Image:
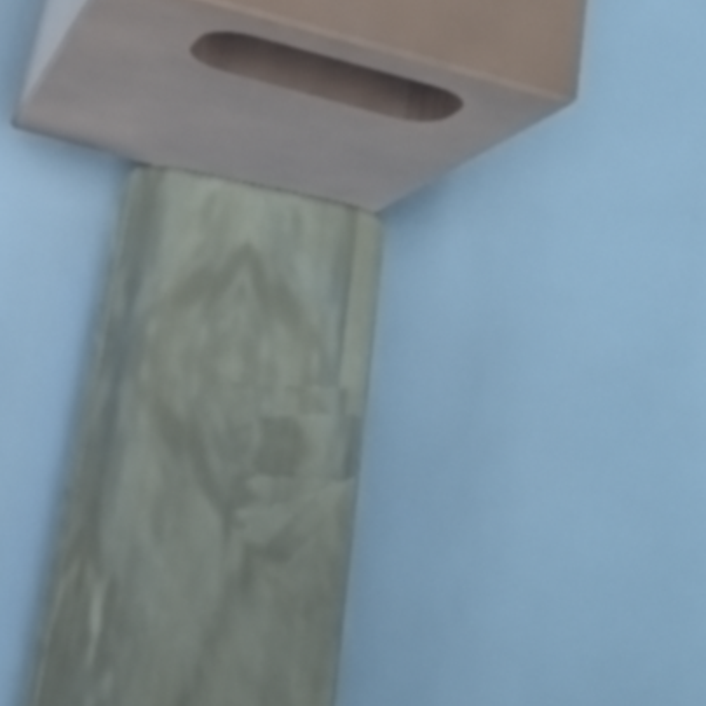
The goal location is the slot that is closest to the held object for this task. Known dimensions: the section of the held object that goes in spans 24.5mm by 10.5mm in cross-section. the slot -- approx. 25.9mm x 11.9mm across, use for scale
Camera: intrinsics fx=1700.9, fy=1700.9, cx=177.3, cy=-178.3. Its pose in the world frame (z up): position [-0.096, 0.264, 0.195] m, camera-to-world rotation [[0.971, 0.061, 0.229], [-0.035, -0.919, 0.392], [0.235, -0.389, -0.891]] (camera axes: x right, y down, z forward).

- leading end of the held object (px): [254, 198]
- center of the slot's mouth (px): [325, 78]
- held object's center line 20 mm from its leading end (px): [221, 418]
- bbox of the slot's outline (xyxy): [191, 31, 462, 121]
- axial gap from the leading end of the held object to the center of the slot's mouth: 12 mm
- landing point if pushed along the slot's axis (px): [276, 79]
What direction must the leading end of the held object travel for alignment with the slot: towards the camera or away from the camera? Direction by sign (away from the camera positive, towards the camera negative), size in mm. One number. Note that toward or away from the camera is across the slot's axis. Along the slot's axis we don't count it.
-3
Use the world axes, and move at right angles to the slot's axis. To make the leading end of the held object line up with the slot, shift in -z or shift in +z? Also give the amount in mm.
4 mm +z
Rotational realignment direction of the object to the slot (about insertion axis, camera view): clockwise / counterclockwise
clockwise
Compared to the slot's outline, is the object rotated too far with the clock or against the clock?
against
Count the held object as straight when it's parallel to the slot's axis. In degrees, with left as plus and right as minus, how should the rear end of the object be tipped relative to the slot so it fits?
+2°
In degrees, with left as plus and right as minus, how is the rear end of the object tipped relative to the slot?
-2°
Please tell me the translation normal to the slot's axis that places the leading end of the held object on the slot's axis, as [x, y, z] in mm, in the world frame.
[3.5, -0.9, 4.4]
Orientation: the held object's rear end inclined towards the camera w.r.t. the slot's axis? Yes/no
yes
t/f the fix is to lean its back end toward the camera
false
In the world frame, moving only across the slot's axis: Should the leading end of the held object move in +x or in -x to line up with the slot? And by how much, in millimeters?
4 mm +x
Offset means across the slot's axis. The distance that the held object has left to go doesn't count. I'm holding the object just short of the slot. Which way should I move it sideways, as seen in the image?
Right.
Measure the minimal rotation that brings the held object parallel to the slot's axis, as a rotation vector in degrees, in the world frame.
[4, -1, -1]
